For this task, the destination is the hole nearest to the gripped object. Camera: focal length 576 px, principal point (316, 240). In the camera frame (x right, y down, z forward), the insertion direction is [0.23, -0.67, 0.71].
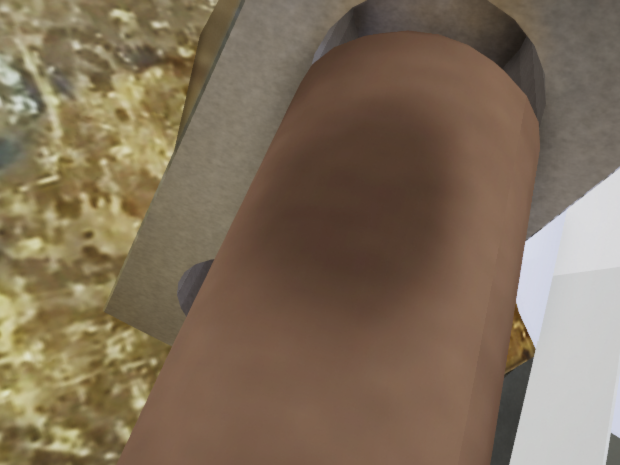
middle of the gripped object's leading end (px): (416, 118)
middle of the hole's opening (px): (420, 105)
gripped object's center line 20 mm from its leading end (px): (382, 226)
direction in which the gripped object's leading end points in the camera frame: [0.31, -0.81, 0.51]
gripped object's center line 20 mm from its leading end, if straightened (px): (398, 203)
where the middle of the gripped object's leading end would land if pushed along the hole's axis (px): (421, 94)
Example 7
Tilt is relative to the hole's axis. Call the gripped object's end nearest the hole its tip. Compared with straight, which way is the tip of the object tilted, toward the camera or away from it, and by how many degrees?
Toward the camera, 14°
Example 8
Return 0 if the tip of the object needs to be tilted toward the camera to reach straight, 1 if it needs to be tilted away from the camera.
1
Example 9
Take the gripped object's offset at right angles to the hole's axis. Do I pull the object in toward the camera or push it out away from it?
Push it out away from the camera, 2.0 mm.
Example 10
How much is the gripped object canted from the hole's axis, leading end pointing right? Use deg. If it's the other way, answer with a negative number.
4
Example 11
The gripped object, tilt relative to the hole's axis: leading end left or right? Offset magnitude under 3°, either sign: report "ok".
right
